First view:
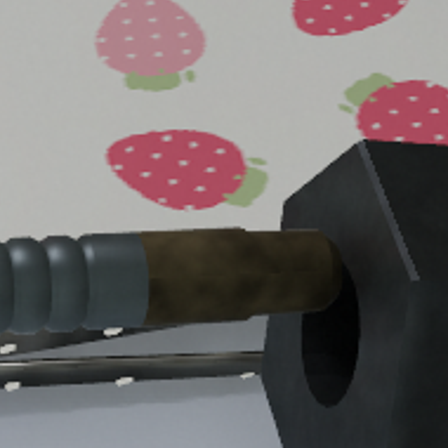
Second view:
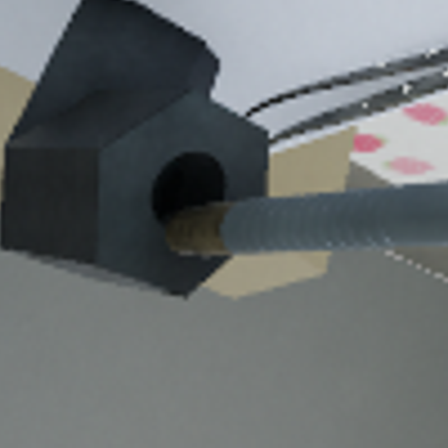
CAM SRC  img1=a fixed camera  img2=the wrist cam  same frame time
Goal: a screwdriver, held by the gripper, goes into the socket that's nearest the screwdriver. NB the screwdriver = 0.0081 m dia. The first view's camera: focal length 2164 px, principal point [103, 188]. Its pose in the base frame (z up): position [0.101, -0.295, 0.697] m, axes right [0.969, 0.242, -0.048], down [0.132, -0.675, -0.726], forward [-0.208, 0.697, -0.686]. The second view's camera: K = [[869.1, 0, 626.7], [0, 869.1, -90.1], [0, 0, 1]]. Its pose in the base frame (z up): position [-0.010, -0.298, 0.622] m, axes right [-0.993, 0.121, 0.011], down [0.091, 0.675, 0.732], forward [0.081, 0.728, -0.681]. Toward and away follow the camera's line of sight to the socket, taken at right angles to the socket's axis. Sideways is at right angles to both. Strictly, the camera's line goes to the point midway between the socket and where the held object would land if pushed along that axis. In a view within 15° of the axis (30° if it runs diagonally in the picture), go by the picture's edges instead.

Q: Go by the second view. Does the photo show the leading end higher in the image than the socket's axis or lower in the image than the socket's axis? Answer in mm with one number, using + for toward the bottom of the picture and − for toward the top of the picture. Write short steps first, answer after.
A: Leading end at [182, 231], socket at [190, 191]
Gap along the axis ≈ 1.4 mm
Pushed straight in, it lands at [178, 230]
Its miss has a component of 41.1 px toward the bottom of the picture
Scale that way ≈ 6.32 px/mm
Offset = 41.1 / 6.32 = 6.5 mm
=> 6.5
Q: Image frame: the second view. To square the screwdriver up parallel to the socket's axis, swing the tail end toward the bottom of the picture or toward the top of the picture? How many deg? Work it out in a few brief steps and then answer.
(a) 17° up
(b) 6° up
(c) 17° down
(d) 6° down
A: Leading end at [182, 231]
50 mm back along its center line: [379, 217]
If it were straight, that would be at [378, 256]
The difference has a component of 38.7 px toward the top of the picture
At about 7.79 px/mm, that's 38.7 / 7.79 = 5.0 mm
Its tail end leans asin(5.0 / 50) = 6° that way, so its leading end points toward the bottom of the picture
=> d
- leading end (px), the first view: [331, 269]
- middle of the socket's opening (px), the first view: [329, 332]
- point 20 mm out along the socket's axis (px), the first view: [116, 323]
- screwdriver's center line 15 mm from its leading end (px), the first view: [168, 277]
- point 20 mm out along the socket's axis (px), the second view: [257, 196]
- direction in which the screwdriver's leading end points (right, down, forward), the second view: [-0.82, 0.23, 0.53]
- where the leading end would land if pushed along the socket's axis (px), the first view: [346, 270]
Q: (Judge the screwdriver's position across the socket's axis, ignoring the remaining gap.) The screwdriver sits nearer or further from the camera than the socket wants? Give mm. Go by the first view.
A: Nearer, 3.3 mm.
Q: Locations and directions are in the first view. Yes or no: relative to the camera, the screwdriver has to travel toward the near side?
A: No
